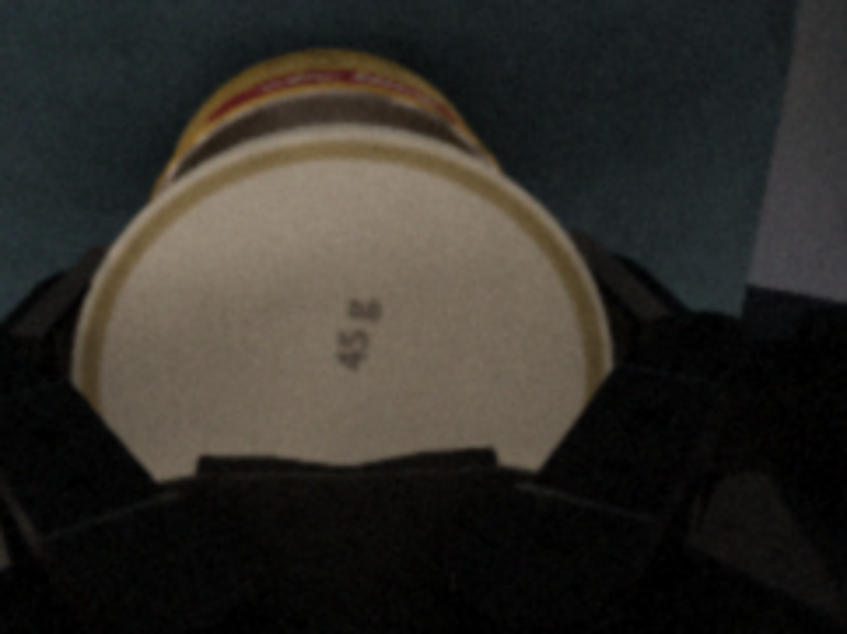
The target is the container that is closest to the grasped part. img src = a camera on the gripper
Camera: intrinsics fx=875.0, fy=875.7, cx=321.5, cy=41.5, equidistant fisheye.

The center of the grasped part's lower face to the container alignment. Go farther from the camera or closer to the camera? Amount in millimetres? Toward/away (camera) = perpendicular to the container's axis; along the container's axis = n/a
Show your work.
Leading end at (342, 381), container at (333, 279)
Gap along the axis ≈ 34.2 mm
Pushed straight on, it lands at (333, 280)
Its miss has a component of 1.4 px farther from the camera
Scale that way ≈ 4.95 px/mm
Offset = 1.4 / 4.95 = 0.3 mm
So: 0.3 mm closer

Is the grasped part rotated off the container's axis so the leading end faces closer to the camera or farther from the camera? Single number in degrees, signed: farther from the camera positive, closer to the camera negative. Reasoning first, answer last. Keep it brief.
If it were straight, the grasped part would be seen about 33° from end-on
It's seen about 21° from end-on
Its rear end leans 33 - 21 = 12° closer to the camera, so its leading end points farther from the camera
So: 12
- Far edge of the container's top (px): (348, 439)
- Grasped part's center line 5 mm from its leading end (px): (343, 394)
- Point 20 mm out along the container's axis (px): (338, 332)
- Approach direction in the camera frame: [-0.03, -0.18, 0.98]
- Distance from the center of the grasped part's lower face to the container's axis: 0.3 mm
